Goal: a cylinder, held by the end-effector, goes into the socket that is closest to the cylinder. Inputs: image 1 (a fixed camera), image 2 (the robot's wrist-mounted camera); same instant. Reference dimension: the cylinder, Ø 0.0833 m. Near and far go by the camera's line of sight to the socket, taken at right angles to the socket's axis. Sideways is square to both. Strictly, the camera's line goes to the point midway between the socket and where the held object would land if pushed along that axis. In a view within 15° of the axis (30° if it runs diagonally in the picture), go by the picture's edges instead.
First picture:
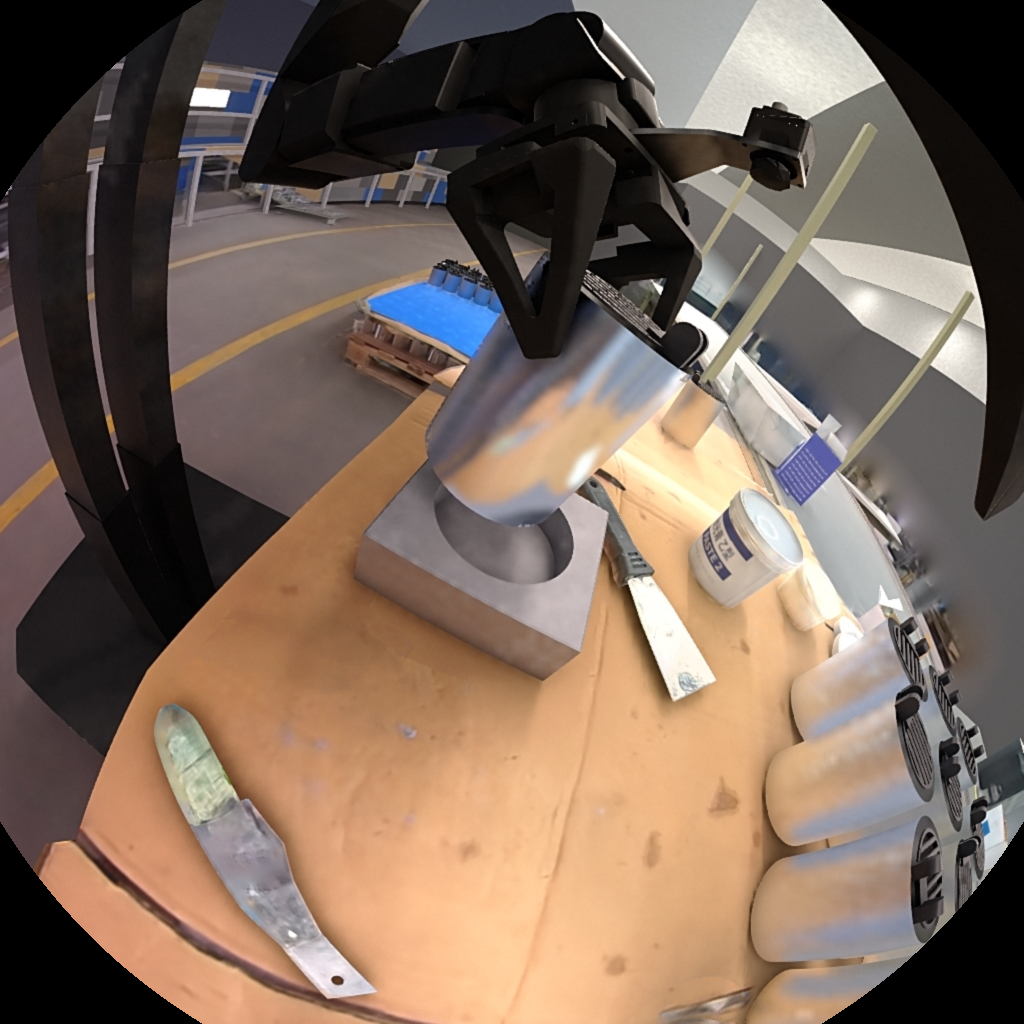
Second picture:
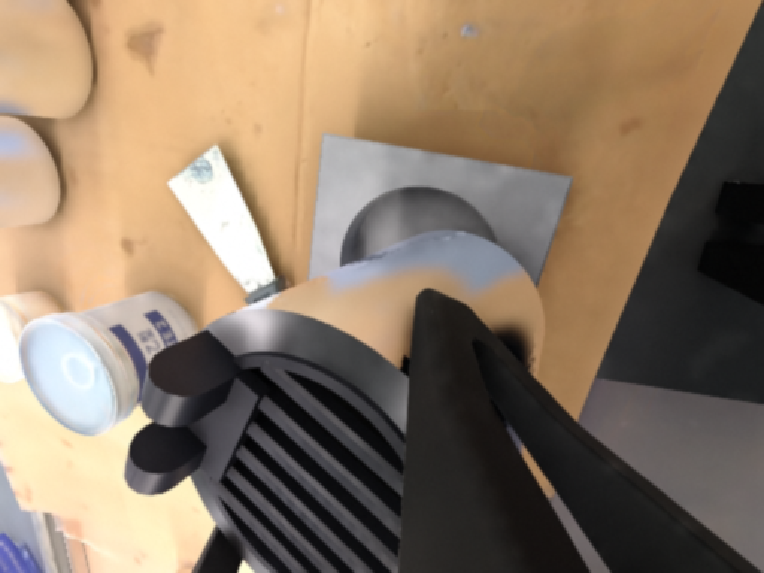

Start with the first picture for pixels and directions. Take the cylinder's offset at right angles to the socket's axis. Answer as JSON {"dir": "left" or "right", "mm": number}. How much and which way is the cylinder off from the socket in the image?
{"dir": "left", "mm": 21.6}
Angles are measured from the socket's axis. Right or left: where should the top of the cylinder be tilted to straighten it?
left
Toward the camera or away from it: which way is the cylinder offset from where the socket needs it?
Away
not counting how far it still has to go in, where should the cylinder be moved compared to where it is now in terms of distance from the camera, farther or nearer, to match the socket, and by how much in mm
nearer, 13.5 mm
